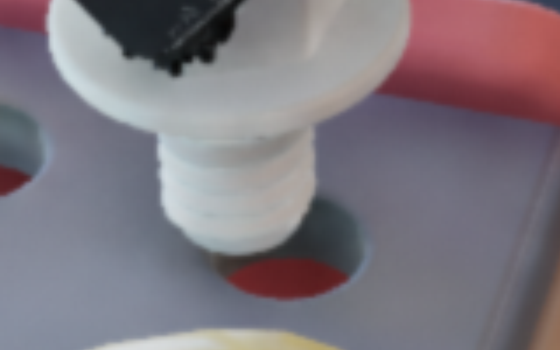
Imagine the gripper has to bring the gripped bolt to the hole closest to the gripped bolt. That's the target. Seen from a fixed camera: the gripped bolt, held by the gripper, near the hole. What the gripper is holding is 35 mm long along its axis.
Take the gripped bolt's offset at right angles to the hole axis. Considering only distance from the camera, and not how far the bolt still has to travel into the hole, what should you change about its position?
Move it closer to the camera
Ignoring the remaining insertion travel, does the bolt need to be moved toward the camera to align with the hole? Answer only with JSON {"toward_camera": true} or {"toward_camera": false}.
{"toward_camera": true}
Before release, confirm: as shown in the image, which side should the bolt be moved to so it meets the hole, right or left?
Right
